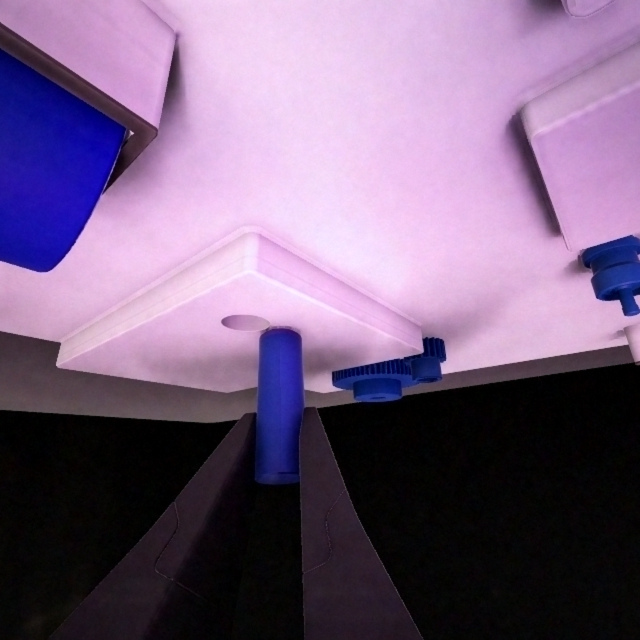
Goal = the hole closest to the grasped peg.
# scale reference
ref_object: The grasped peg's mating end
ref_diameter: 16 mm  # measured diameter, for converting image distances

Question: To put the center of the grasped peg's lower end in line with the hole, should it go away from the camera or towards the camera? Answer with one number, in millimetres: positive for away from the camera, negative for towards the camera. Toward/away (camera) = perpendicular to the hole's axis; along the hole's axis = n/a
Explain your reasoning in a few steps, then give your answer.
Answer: Leading end at (280, 339), hole at (245, 323)
Gap along the axis ≈ 2.9 mm
Pushed straight in, it lands at (280, 331)
Its miss has a component of 6.8 px away from the camera
Scale that way ≈ 0.92 px/mm
Offset = 6.8 / 0.92 = 7.4 mm
=> -7.4

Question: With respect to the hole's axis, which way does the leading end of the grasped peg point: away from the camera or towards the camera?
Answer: Away

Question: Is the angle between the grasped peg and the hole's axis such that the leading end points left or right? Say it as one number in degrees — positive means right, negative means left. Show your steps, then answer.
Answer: Leading end at (280, 339)
30 mm back along its center line: (281, 416)
If it were straight, that would be at (278, 421)
The difference has a component of 1.1 px right
At about 2.97 px/mm, that's 1.1 / 2.97 = 0.4 mm
Its tail end leans asin(0.4 / 30) = 1° that way, so its leading end points left
=> -1

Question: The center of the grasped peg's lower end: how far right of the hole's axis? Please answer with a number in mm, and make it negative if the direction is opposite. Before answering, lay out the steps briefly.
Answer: Leading end at (280, 339), hole at (245, 323)
Gap along the axis ≈ 2.9 mm
Pushed straight in, it lands at (280, 331)
Its miss has a component of 35.3 px right
Scale that way ≈ 2.76 px/mm
Offset = 35.3 / 2.76 = 12.8 mm
=> 12.8
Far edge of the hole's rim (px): (246, 331)
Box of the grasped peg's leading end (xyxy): [259, 327, 301, 349]
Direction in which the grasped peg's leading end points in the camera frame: [-0.07, -0.82, 0.56]
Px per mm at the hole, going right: 2.9
